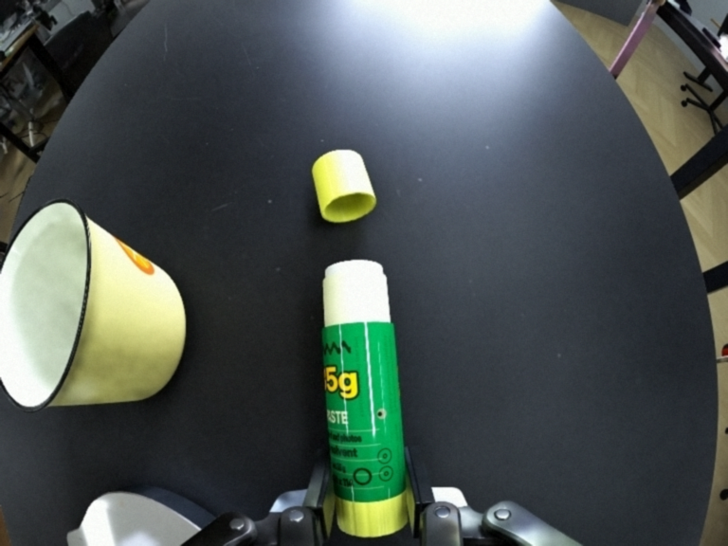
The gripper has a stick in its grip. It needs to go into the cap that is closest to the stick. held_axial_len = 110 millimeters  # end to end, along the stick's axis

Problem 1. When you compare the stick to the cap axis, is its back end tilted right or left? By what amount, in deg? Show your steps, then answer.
Leading end at (353, 269)
50 mm back along its center line: (362, 387)
If it were straight, that would be at (384, 384)
The difference has a component of 22.3 px left
At about 2.49 px/mm, that's 22.3 / 2.49 = 9.0 mm
Its back end leans asin(9.0 / 50) = 10° that way, so its leading end points right
=> left, 10 degrees
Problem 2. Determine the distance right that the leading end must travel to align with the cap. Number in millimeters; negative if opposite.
5.3
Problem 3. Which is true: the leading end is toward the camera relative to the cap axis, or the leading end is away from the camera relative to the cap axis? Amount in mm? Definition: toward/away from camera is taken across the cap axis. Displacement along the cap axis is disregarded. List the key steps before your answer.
Leading end at (353, 269), cap at (349, 208)
Gap along the axis ≈ 40.3 mm
Pushed straight in, it lands at (333, 192)
Its miss has a component of 19.5 px toward the camera
Scale that way ≈ 1.0 px/mm
Offset = 19.5 / 1.0 = 19.5 mm
=> toward, 19.5 mm
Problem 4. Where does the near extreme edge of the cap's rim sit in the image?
(345, 195)
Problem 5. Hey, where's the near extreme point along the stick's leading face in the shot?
(350, 259)
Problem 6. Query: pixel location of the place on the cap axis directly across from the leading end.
(368, 278)
